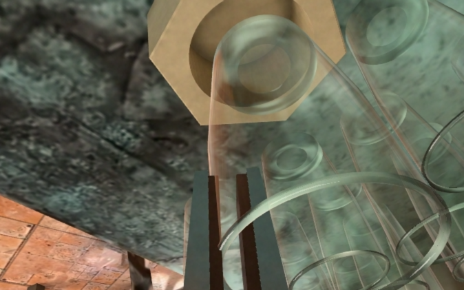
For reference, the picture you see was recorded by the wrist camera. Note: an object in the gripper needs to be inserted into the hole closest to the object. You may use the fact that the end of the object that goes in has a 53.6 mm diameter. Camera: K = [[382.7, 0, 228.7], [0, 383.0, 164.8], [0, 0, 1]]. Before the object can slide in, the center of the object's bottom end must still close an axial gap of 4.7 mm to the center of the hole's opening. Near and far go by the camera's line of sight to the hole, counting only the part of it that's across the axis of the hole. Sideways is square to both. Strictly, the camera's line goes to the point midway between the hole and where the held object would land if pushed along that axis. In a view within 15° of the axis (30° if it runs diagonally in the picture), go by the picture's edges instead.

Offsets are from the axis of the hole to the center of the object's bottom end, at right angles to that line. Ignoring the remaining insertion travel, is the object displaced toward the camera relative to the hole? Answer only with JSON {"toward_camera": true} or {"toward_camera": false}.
{"toward_camera": false}
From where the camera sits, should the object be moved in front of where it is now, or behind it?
in front
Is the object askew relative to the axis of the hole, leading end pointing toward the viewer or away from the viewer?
away
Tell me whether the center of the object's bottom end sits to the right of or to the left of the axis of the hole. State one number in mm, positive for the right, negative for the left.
+2.6
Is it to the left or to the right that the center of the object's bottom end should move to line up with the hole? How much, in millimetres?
left, 2.6 mm
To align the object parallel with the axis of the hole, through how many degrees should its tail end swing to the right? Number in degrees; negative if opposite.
+1.4
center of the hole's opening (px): (252, 55)
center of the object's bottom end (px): (262, 63)
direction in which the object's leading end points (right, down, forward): [-0.11, -0.67, 0.73]
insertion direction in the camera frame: [-0.17, -0.71, 0.68]
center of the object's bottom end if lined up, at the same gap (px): (254, 60)
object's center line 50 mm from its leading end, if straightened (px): (292, 135)
